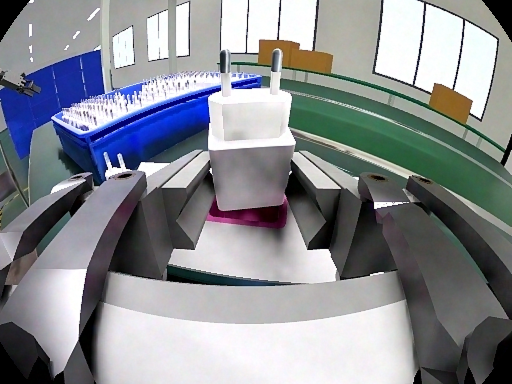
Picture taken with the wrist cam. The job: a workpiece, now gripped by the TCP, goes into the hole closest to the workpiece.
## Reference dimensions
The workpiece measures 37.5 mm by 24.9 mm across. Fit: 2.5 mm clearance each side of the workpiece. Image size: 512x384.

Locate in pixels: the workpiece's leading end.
[249, 192]
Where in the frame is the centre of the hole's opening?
[245, 198]
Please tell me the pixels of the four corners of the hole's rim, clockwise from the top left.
[218, 176], [281, 181], [278, 223], [207, 215]
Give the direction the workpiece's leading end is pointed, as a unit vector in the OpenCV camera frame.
[-0.03, 0.65, 0.76]
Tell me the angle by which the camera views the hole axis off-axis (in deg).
31
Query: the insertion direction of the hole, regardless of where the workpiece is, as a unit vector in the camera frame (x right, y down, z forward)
[0.04, 0.54, 0.84]
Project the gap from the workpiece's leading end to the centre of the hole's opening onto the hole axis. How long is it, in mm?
6.2 mm
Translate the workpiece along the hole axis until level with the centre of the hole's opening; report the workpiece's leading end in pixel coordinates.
[249, 197]
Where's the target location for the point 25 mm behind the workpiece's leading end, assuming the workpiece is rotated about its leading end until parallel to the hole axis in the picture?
[245, 164]
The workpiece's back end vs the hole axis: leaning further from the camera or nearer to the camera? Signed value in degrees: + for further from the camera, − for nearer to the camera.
7
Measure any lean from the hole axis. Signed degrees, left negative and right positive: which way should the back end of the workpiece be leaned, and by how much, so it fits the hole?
-6°
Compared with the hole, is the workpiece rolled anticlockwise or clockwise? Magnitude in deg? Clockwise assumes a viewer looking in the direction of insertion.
16° anticlockwise
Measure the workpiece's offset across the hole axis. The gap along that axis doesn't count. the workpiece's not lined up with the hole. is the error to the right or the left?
to the right
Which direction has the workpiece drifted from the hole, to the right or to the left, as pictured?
It has drifted to the right.
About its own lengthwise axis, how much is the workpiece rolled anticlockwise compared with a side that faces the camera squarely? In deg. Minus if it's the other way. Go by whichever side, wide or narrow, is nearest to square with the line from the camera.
8
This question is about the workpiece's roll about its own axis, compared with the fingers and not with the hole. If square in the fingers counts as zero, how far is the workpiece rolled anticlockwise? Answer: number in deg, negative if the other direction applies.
8
